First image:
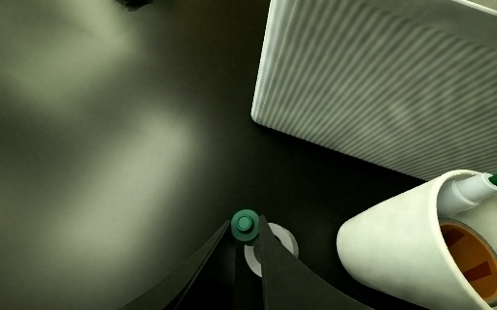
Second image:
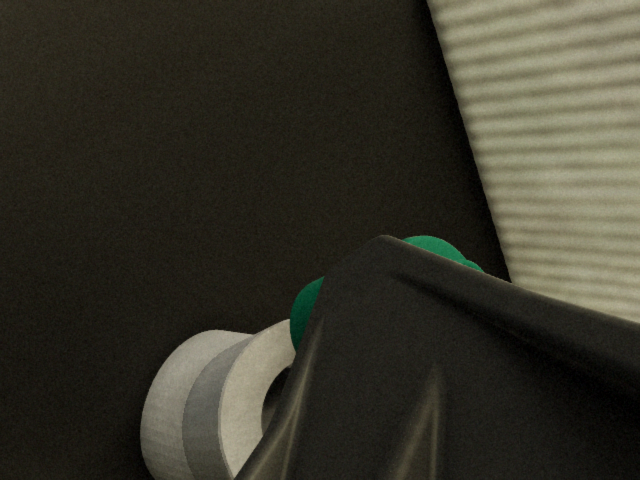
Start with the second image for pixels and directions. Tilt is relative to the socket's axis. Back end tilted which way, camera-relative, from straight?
Away from the camera.

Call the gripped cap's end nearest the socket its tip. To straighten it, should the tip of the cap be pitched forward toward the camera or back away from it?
The tip should be pitched back away from the camera.

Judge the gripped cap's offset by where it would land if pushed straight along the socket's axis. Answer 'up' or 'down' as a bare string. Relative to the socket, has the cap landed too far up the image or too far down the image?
up

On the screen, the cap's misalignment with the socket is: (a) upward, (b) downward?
(a) upward
